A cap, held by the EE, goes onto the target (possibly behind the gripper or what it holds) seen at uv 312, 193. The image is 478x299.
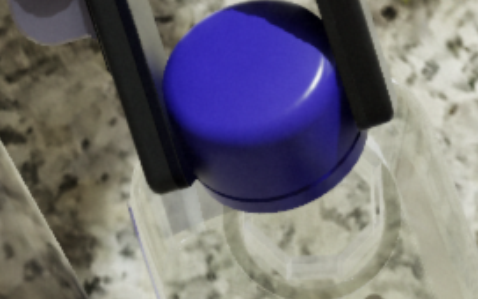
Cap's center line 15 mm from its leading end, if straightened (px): (278, 115)
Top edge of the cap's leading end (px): (290, 62)
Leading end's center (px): (279, 136)
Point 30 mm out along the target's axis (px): (312, 155)
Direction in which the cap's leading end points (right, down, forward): [0.26, 0.57, 0.78]
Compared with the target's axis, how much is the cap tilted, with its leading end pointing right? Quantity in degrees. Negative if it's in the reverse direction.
15.3
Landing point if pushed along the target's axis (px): (280, 148)
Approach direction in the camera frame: [0.00, 0.21, 0.98]
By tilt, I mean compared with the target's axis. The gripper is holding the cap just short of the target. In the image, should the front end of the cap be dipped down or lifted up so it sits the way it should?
up
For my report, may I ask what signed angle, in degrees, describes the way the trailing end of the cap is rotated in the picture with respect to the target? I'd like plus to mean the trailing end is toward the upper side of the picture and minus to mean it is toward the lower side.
+23.1°
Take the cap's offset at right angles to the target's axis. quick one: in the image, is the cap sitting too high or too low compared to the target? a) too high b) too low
a
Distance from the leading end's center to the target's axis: 9.5 mm
